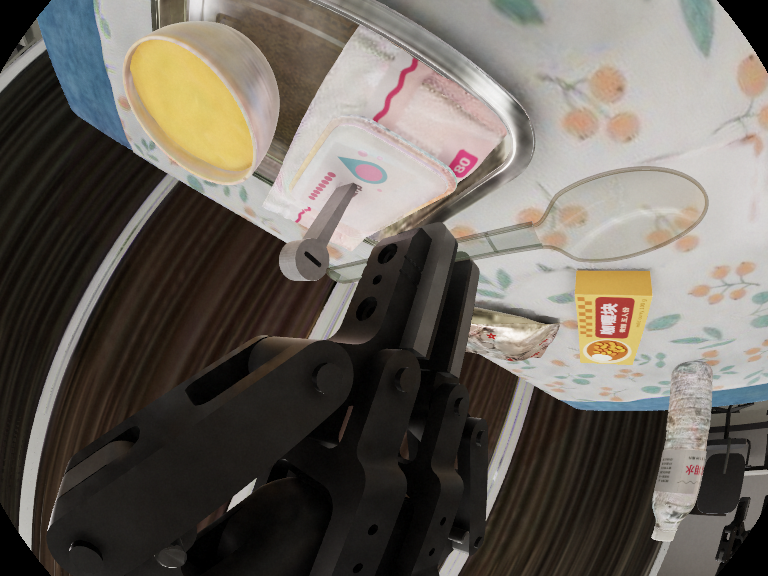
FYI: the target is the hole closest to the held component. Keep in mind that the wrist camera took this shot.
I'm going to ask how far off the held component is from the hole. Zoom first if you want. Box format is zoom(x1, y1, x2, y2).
zoom(280, 230, 380, 330)
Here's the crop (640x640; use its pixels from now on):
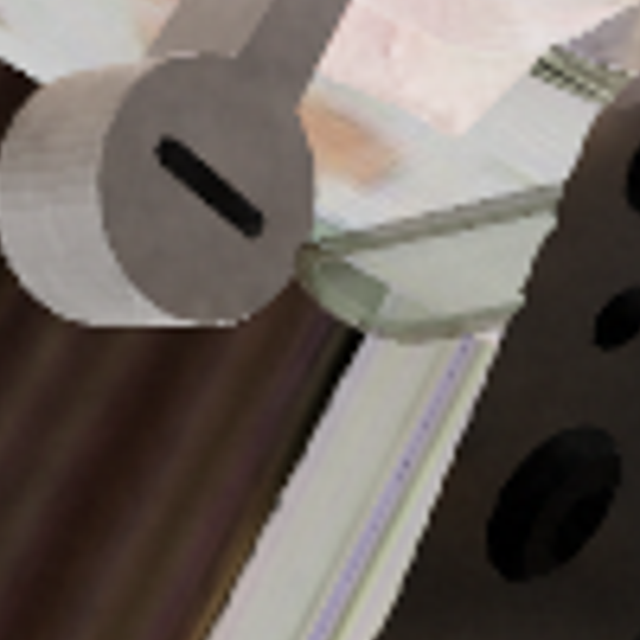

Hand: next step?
Swing the held component's rear end 8 degrees down in the image and 2 degrees away from the camera, pivoting on its leading end. Move the held component 8.2 mm up in the image and 2.3 mm away from the camera. Then slide it straight in.
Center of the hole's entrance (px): (211, 188)
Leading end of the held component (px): (324, 301)
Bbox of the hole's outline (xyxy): [151, 129, 269, 245]
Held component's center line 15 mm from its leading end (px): (468, 268)
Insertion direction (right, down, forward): [-0.76, -0.03, 0.65]
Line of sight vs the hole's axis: 36 degrees
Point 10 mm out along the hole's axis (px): (294, 182)
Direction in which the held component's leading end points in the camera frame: [-0.72, 0.11, 0.69]
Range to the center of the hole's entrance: 14.5 cm
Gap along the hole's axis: 15.8 mm
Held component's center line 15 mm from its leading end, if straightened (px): (477, 303)
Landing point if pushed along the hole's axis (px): (189, 300)
